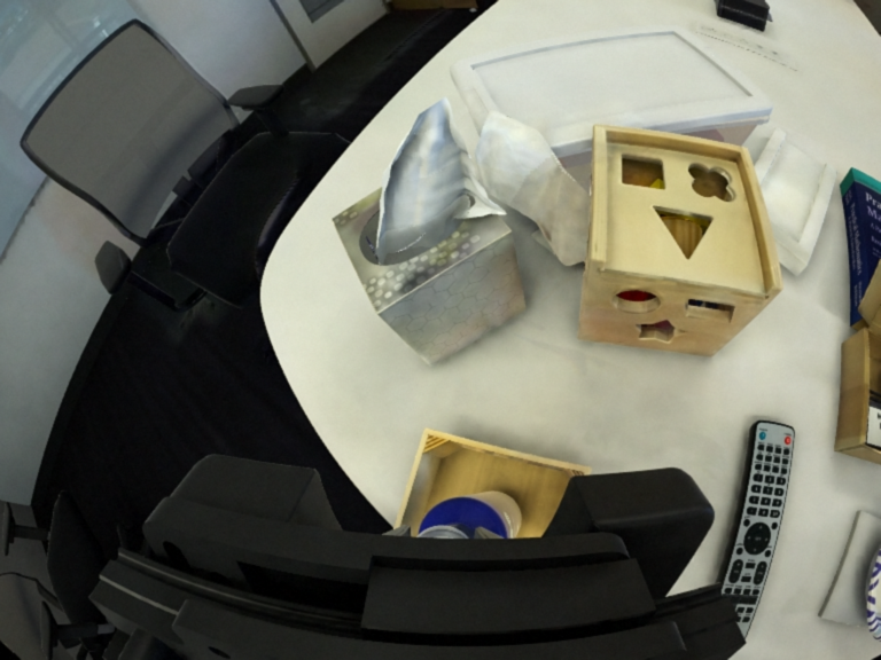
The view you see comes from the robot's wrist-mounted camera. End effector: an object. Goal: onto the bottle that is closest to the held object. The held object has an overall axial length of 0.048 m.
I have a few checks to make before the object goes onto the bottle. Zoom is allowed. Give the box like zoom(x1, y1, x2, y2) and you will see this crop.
zoom(390, 500, 510, 620)
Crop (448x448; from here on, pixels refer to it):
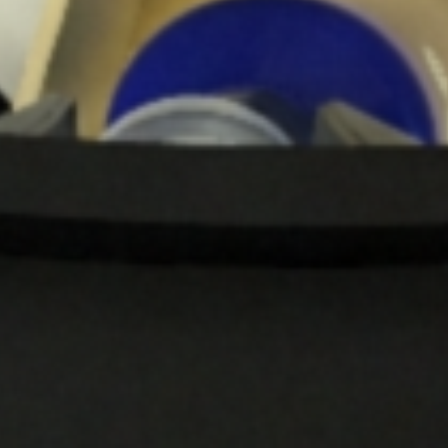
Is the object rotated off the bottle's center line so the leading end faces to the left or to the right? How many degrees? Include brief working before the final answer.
Leading end at (193, 210)
10 mm back along its center line: (194, 225)
If it were straight, that would be at (171, 225)
The difference has a component of 22.1 px to the right
At about 8.6 px/mm, that's 22.1 / 8.6 = 2.6 mm
Its tail end leans asin(2.6 / 10) = 15° that way, so its leading end points to the left
Answer: 15° left
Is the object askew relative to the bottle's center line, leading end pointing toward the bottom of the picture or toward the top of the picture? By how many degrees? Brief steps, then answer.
Leading end at (193, 210)
10 mm back along its center line: (194, 225)
If it were straight, that would be at (171, 225)
The difference has a component of 0.9 px toward the top of the picture
At about 8.22 px/mm, that's 0.9 / 8.22 = 0.1 mm
Its tail end leans asin(0.1 / 10) = 1° that way, so its leading end points toward the bottom of the picture
Answer: 1° down
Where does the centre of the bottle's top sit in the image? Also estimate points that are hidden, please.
(227, 182)
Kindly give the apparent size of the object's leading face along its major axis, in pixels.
240
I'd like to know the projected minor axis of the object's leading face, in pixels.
224
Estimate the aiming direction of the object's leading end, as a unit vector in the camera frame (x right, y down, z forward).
[0.00, 0.40, 0.92]
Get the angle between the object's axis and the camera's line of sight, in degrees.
10
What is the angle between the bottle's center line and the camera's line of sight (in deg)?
16
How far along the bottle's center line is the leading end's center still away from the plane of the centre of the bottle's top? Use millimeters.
17.6 mm
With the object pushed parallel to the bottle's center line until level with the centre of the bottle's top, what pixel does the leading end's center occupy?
(228, 186)
